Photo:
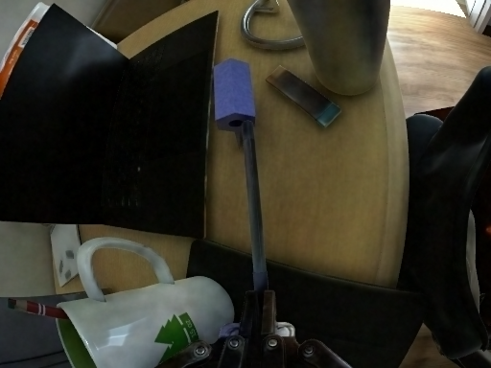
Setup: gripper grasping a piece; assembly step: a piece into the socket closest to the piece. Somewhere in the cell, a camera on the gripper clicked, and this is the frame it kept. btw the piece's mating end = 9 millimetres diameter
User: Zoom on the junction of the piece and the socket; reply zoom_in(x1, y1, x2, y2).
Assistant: zoom_in(200, 80, 300, 180)
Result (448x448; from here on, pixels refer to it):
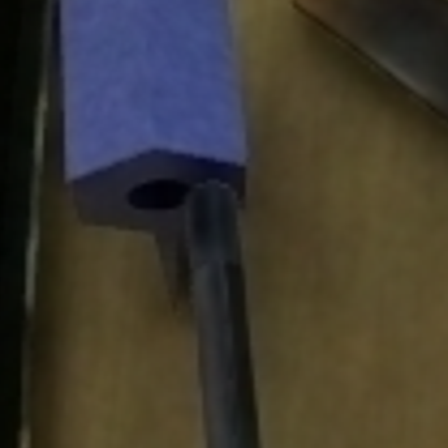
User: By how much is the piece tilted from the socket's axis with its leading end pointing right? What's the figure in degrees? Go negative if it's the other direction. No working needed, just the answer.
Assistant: 0
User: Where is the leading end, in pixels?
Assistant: [209, 191]
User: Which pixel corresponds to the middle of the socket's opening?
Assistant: [160, 195]
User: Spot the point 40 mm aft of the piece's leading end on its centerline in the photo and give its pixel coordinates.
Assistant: [230, 413]
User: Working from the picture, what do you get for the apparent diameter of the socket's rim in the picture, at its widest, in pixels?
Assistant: 68 px
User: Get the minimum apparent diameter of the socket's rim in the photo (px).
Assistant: 30 px
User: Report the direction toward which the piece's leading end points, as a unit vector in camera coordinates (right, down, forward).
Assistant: [-0.08, -0.98, 0.18]
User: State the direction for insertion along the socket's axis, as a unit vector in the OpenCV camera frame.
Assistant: [-0.09, -0.98, 0.18]
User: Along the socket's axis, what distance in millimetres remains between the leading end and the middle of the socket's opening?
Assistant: 1 mm
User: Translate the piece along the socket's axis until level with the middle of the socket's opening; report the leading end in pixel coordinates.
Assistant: [209, 184]
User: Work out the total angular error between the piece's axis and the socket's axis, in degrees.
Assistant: 0°
